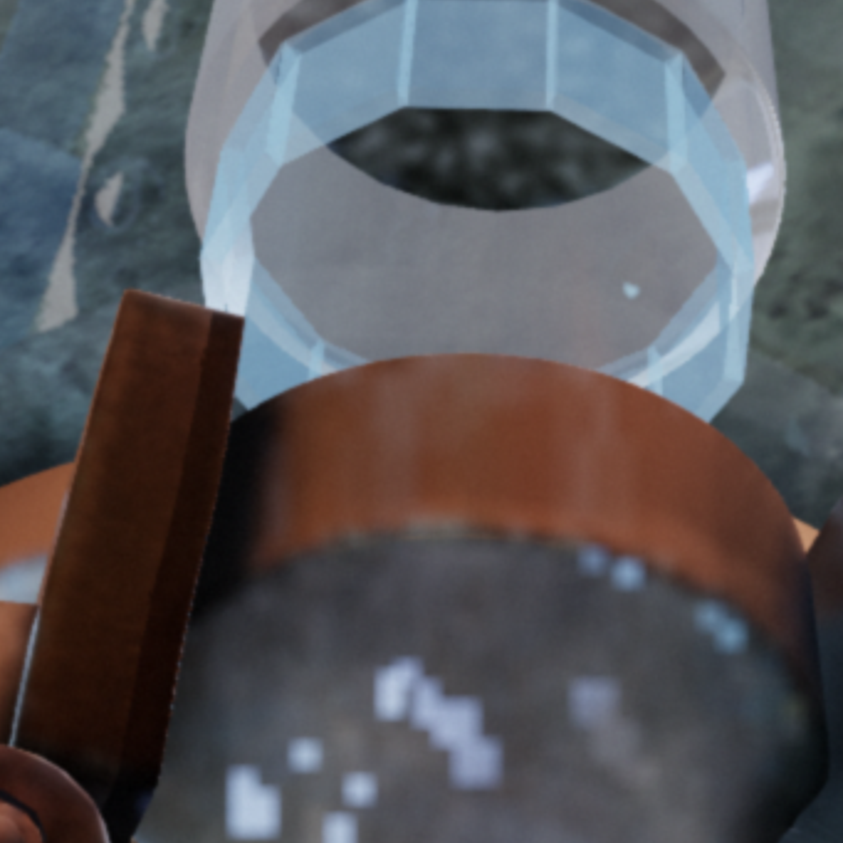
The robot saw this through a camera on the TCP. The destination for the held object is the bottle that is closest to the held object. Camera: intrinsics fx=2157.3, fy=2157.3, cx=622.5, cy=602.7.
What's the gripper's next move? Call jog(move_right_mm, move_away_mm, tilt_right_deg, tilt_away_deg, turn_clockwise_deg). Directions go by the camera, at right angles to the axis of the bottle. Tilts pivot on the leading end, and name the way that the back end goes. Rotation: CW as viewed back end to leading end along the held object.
jog(-0.8, -9.8, 0, 1, 0)
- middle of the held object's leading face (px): [478, 606]
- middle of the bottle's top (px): [479, 321]
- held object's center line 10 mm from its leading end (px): [473, 723]
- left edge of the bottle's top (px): [201, 305]
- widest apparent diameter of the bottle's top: 553 px
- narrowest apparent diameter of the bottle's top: 430 px
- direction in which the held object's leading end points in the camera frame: [-0.02, -0.72, 0.70]
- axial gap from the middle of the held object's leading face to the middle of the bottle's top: 16.7 mm
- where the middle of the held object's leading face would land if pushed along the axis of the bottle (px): [486, 431]
